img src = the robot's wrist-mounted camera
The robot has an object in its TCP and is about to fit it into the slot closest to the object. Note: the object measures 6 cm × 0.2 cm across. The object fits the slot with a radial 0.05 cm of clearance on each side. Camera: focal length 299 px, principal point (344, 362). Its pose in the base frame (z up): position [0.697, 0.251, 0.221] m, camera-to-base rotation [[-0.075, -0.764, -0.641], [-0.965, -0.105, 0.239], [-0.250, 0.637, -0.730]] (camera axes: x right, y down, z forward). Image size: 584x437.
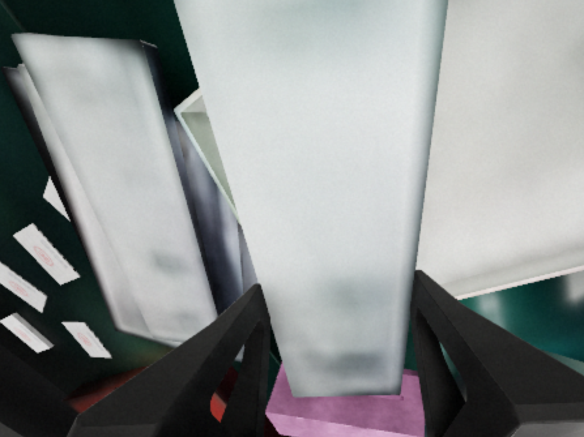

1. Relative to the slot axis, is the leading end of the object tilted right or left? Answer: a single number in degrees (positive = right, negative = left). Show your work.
Leading end at (346, 394)
50 mm back along its center line: (340, 324)
If it were straight, that would be at (343, 343)
The difference has a component of 2.2 px left
At about 2.34 px/mm, that's 2.2 / 2.34 = 0.9 mm
Its rear end leans asin(0.9 / 50) = 1° that way, so its leading end points right
Answer: 1
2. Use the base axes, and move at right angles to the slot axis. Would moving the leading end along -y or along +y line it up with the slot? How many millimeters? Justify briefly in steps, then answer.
Move right ≈ 2.7 mm, along [-0.03, -0.96, -0.28]
Move farther from the camera ≈ 5.4 mm, along [0.32, 0.25, -0.91]
y: 2.7 × -0.96 + 5.4 × 0.25 = -1.2 mm
Answer: -y, 1.2 mm
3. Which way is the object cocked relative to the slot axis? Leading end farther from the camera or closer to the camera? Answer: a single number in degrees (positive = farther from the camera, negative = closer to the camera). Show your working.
If it were straight, the object would be seen about 25° from end-on
It's seen about 38° from end-on
Its rear end leans 38 - 25 = 13° farther from the camera, so its leading end points closer to the camera
Answer: -13
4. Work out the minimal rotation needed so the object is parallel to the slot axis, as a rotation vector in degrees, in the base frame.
[0, -12, -4]
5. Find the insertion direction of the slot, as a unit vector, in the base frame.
[-0.95, 0.12, -0.30]
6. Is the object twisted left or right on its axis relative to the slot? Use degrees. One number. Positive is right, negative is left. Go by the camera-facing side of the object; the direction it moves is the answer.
10
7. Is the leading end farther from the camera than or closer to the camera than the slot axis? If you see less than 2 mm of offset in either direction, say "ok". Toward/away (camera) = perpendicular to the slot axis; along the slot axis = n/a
closer
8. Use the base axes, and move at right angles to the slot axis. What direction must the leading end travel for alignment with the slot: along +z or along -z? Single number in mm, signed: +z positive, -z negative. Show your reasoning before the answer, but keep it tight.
Move right ≈ 2.7 mm, along [-0.03, -0.96, -0.28]
Move farther from the camera ≈ 5.4 mm, along [0.32, 0.25, -0.91]
z: 2.7 × -0.28 + 5.4 × -0.91 = -5.7 mm
Answer: -5.7
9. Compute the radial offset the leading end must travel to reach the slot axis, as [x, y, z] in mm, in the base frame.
[1.6, -1.3, -5.7]
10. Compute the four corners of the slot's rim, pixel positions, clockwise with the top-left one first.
(301, 381), (403, 396), (403, 401), (300, 385)
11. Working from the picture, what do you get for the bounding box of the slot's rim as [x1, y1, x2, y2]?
[300, 381, 403, 401]
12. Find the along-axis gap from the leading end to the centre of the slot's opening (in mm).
6.7 mm
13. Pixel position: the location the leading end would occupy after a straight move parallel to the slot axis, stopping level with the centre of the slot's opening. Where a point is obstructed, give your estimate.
(346, 399)
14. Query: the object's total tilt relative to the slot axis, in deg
13°
